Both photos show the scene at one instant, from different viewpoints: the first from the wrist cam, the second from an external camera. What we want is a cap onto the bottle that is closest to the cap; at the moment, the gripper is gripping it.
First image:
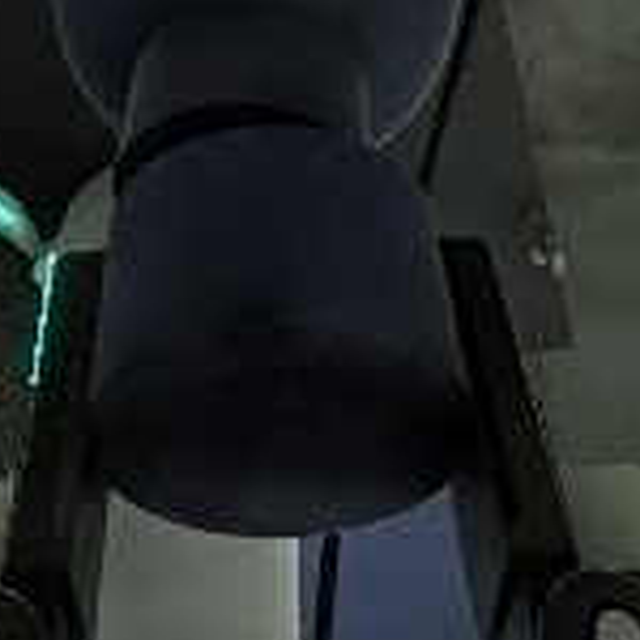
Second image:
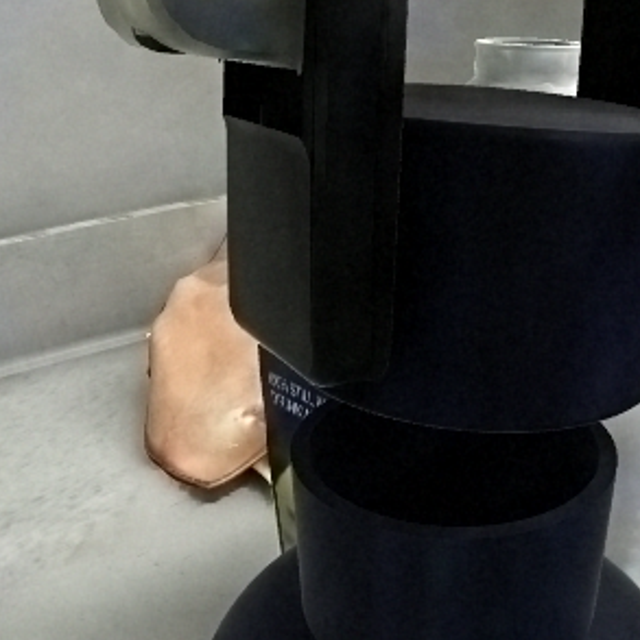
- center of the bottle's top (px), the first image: [242, 198]
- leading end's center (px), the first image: [271, 237]
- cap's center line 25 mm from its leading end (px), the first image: [279, 425]
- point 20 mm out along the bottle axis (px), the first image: [234, 325]
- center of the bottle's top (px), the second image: [454, 442]
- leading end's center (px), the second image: [471, 348]
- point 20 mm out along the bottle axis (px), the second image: [458, 270]
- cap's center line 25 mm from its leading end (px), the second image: [488, 124]
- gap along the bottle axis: 9 mm
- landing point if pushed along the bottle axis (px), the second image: [468, 421]
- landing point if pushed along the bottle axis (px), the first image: [273, 183]
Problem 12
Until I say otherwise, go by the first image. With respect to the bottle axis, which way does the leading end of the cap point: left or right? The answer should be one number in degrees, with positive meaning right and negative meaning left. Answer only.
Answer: -3.3
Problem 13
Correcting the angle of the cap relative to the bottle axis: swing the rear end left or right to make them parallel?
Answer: left
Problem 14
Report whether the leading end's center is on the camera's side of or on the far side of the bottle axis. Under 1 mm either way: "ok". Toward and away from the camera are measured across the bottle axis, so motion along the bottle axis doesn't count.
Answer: camera's side
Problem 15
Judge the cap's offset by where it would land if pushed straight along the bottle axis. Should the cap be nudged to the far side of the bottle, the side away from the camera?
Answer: Yes
